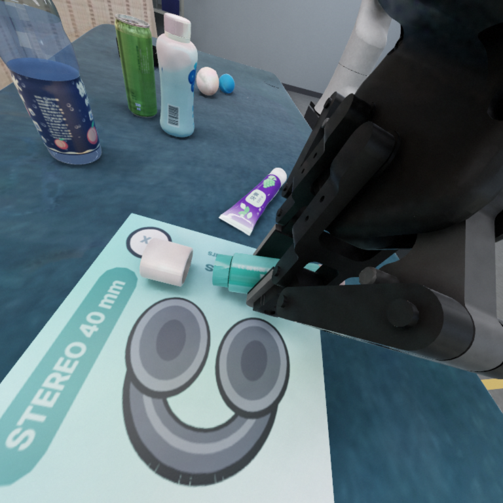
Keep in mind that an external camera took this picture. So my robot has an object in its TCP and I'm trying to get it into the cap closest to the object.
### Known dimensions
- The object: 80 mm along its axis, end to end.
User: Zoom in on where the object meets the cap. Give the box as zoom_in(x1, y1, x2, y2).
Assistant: zoom_in(160, 220, 290, 350)
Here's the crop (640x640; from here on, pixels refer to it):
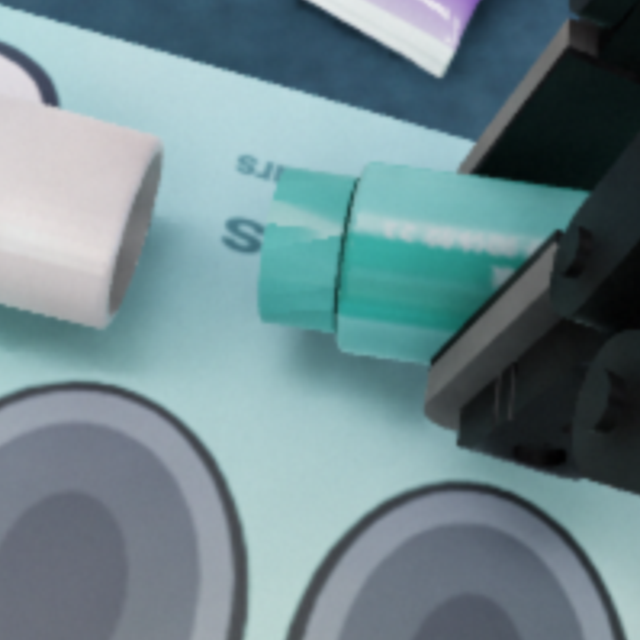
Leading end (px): (276, 244)
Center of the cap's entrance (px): (136, 233)
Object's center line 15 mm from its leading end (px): (387, 260)
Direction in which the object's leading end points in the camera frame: [-0.99, -0.14, 0.02]
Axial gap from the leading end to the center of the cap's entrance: 18.0 mm
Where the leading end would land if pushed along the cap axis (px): (143, 208)
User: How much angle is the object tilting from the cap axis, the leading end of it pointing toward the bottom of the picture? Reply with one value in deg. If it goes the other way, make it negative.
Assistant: 7
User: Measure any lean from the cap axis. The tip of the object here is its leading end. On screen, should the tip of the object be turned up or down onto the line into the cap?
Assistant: up
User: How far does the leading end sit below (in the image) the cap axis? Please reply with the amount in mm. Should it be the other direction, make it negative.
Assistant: -3.3
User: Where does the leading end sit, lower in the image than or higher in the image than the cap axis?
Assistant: Higher
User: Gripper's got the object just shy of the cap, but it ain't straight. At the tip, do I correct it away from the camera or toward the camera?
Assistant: Toward
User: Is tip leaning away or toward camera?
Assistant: away
